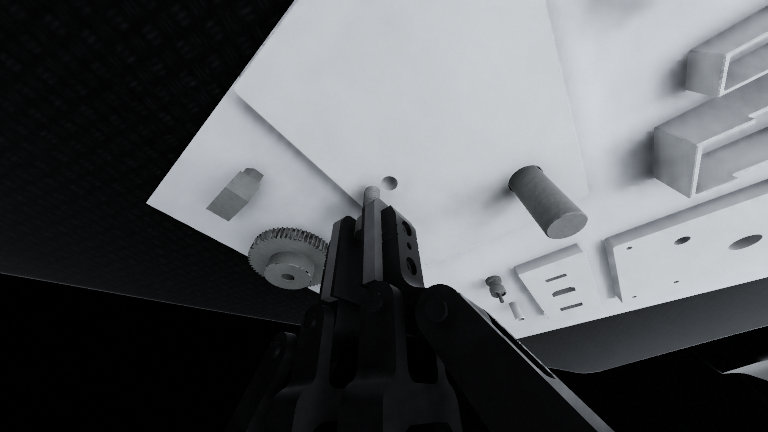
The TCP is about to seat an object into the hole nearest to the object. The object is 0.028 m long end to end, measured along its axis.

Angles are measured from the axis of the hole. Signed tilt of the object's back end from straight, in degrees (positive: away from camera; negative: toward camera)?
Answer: +9°
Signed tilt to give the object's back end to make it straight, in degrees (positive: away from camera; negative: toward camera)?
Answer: -9°
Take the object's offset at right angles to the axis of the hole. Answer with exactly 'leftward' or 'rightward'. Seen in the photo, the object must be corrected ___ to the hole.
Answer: rightward
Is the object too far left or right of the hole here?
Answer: left
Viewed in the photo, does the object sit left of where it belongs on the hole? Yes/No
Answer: Yes
